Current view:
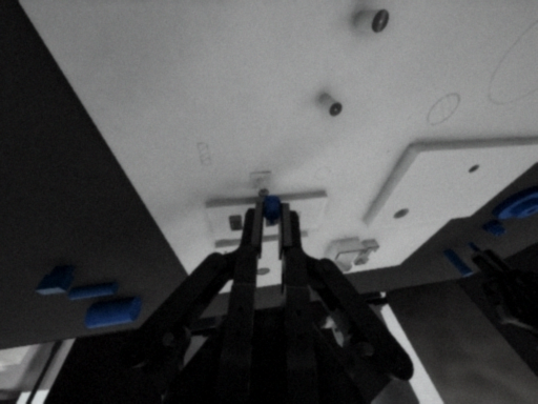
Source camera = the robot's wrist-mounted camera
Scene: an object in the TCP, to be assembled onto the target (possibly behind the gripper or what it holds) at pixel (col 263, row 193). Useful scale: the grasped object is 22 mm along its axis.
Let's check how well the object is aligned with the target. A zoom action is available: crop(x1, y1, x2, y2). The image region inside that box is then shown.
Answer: crop(230, 160, 340, 270)
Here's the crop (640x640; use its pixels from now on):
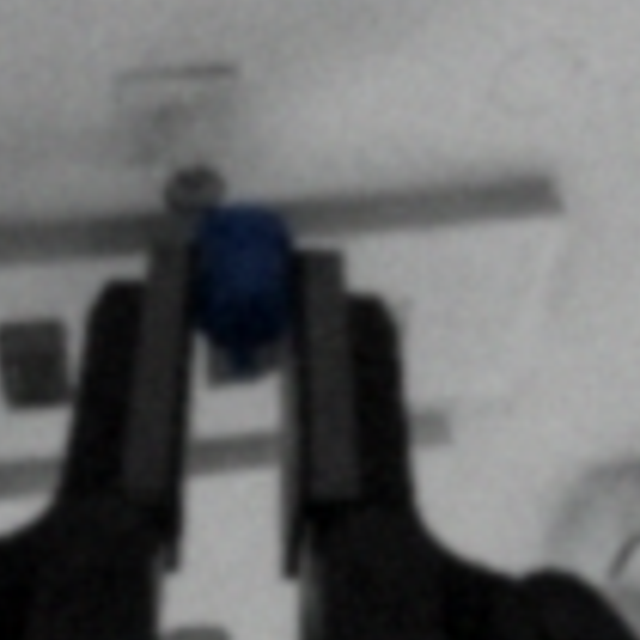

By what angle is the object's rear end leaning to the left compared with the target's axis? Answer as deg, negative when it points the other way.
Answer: 12

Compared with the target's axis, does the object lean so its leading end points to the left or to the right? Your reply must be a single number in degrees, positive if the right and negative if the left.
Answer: 12

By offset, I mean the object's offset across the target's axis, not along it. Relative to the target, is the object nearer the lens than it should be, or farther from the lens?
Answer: Farther

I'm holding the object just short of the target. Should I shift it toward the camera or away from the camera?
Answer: I should shift it toward the camera.

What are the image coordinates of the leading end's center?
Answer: [242, 237]

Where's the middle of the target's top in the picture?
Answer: [194, 192]

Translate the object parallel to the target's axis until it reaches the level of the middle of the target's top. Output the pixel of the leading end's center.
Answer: [237, 215]

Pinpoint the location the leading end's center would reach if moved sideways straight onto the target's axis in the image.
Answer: [199, 214]

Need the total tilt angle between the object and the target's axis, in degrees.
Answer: 12
